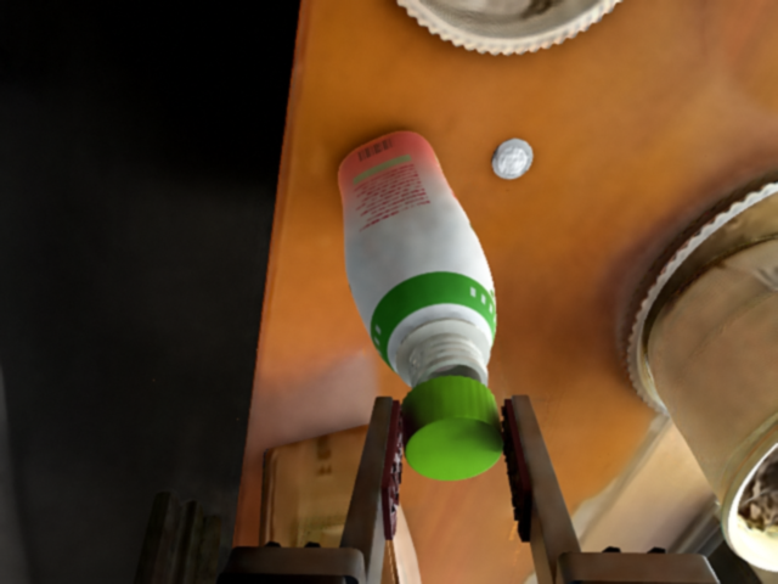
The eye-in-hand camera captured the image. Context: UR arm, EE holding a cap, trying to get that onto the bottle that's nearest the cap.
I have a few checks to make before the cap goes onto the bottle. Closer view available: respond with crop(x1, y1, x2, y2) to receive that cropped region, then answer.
crop(360, 290, 530, 460)
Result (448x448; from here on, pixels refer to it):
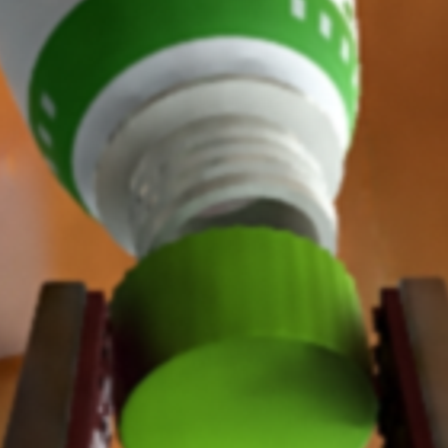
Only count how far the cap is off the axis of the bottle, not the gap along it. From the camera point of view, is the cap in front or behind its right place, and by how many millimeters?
Behind, 1.2 mm
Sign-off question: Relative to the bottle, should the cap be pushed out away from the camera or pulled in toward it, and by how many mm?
In toward the camera, 1.2 mm
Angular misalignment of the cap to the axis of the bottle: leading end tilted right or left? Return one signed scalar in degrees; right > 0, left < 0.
+4
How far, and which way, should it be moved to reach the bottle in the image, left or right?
3.3 mm right
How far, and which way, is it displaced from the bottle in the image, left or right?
3.3 mm left
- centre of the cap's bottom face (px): (231, 317)
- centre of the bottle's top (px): (241, 257)
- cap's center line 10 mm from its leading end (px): (241, 382)
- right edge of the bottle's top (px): (336, 232)
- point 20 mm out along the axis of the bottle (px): (276, 377)
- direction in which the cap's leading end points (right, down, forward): [-0.04, -0.58, 0.81]
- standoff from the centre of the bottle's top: 8.2 mm
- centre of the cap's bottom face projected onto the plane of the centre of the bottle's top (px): (218, 270)
